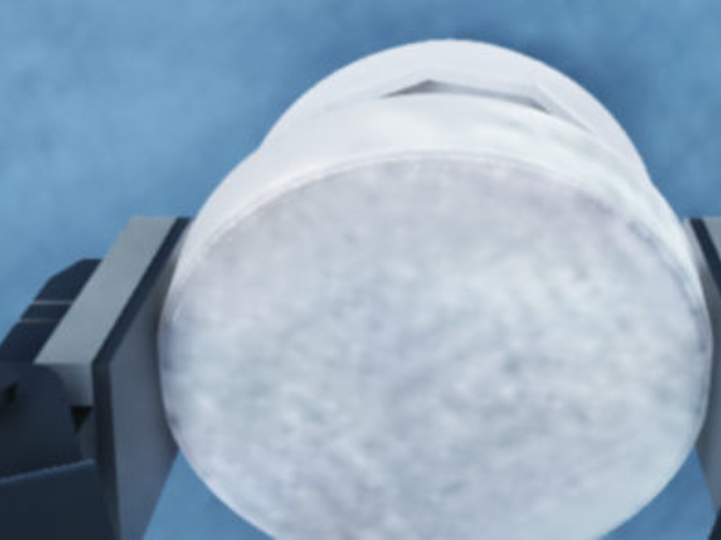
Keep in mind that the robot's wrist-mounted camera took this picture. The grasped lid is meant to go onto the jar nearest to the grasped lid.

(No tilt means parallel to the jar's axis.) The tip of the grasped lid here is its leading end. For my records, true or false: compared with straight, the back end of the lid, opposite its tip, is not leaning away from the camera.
False
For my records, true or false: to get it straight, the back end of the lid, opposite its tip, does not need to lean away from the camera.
True
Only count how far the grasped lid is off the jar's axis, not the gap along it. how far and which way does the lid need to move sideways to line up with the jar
0.7 mm right
